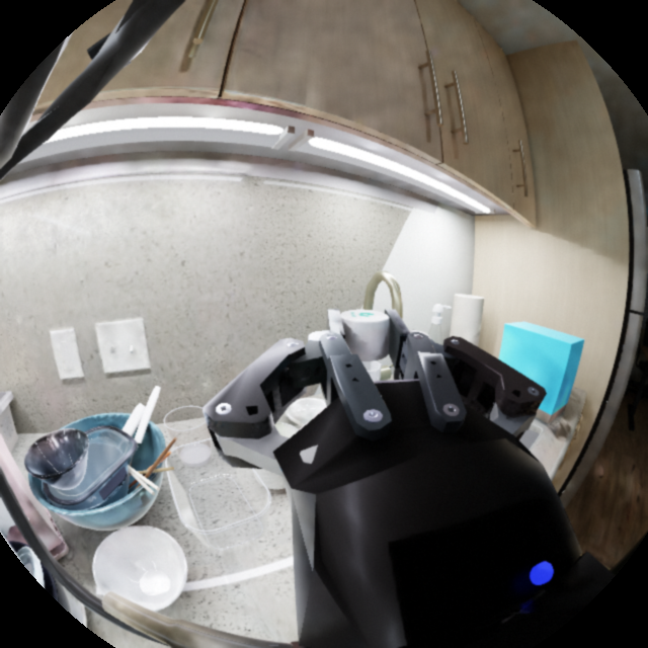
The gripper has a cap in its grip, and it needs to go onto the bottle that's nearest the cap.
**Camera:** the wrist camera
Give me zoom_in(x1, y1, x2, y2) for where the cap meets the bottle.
zoom_in(300, 290, 410, 400)
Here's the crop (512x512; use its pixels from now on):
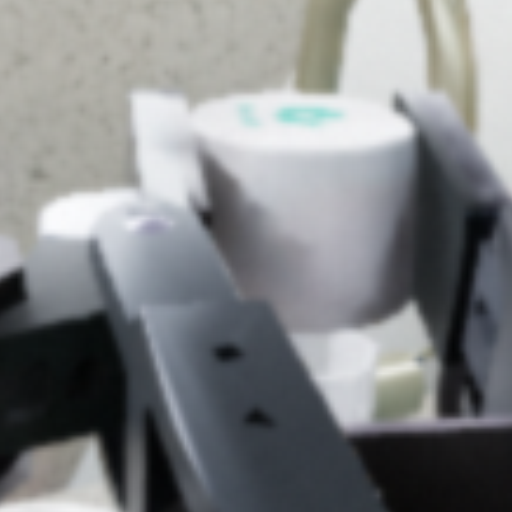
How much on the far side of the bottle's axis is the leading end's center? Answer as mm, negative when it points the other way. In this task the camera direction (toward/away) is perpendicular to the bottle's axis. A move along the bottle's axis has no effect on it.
-9
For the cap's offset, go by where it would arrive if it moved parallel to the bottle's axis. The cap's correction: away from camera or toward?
Away from the camera.
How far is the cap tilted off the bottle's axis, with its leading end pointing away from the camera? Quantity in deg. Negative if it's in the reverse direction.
+4
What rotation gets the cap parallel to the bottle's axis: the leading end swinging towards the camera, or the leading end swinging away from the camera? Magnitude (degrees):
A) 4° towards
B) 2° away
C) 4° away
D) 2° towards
A
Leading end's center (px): x=293, y=285
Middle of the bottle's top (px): x=288, y=347
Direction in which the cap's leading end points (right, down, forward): [-0.01, 0.96, 0.29]
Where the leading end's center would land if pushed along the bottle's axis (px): x=287, y=372
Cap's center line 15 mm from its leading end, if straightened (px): x=299, y=177
